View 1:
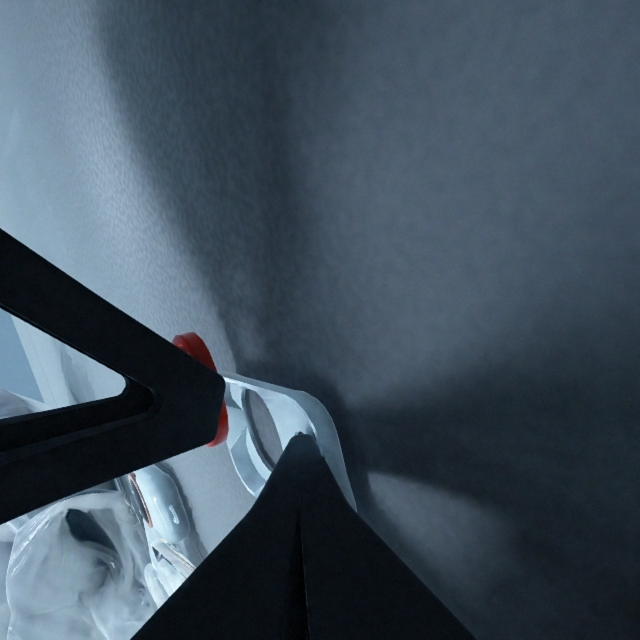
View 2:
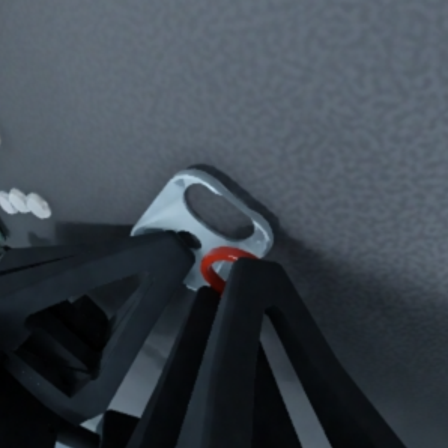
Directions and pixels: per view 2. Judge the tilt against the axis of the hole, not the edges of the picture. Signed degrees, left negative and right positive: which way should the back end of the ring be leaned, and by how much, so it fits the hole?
-3.8°
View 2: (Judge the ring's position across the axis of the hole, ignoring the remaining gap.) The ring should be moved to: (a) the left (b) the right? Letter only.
a
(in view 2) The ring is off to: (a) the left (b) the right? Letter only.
b
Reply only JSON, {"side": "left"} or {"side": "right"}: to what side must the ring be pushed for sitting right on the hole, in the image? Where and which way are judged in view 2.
{"side": "left"}
